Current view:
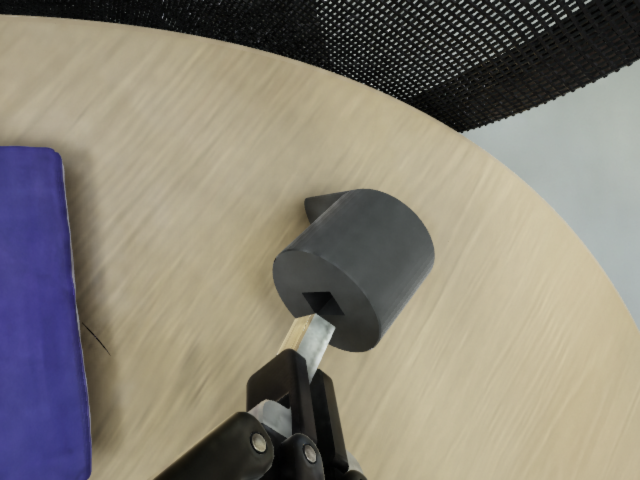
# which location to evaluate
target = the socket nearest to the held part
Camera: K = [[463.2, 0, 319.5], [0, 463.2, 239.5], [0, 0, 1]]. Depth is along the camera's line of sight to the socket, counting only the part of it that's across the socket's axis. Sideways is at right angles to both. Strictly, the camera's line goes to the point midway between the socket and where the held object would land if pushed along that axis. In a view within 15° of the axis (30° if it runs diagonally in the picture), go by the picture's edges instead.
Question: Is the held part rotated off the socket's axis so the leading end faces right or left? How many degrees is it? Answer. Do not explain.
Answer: Left, 15°
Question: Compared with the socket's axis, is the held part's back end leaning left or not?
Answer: No
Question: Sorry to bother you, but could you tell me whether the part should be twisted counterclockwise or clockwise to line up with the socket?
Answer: Clockwise
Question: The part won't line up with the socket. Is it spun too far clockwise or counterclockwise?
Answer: It's spun 12° too far counterclockwise.
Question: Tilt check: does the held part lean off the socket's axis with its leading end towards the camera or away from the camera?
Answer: Towards
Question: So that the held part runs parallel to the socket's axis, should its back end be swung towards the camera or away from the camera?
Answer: Towards
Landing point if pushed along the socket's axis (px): [327, 307]
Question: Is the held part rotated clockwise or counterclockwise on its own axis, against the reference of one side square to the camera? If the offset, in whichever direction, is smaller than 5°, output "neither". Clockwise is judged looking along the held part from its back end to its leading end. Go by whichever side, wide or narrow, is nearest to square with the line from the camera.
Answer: Clockwise
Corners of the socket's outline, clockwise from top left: [301, 292], [330, 291], [345, 315], [315, 314]
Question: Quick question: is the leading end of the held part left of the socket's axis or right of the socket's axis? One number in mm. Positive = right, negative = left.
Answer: 2.5
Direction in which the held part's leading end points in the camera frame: [0.40, -0.76, 0.51]
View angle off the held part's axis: 68°
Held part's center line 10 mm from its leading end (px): [304, 345]
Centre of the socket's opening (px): [322, 303]
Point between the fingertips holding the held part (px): [291, 378]
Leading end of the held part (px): [315, 322]
